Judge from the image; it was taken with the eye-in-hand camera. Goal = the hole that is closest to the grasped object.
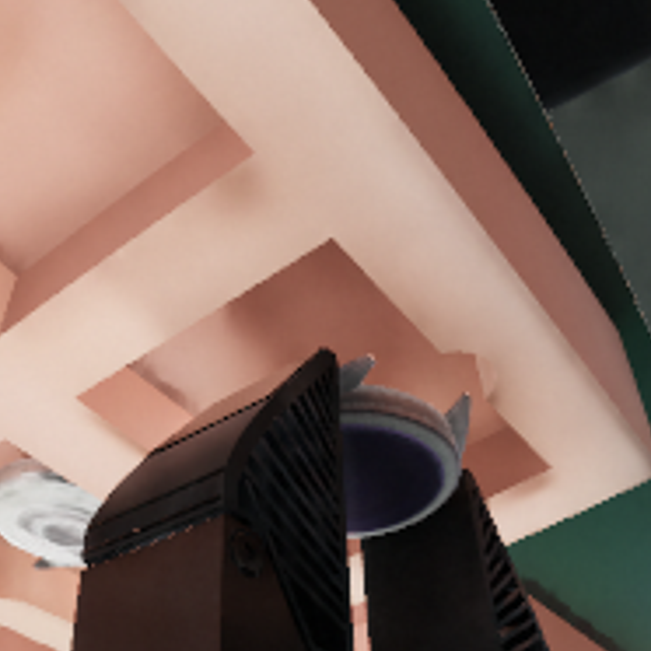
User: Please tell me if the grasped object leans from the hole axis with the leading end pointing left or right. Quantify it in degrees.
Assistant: 0.6 degrees right
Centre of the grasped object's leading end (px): (344, 442)
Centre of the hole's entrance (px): (329, 441)
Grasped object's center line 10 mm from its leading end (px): (347, 485)
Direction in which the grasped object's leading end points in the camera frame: [-0.11, -0.58, 0.81]
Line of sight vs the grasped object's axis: 52.9 degrees
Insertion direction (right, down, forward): [-0.11, -0.59, 0.80]
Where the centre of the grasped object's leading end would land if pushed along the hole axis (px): (343, 435)
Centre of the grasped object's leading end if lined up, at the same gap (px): (330, 447)
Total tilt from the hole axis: 0.9 degrees
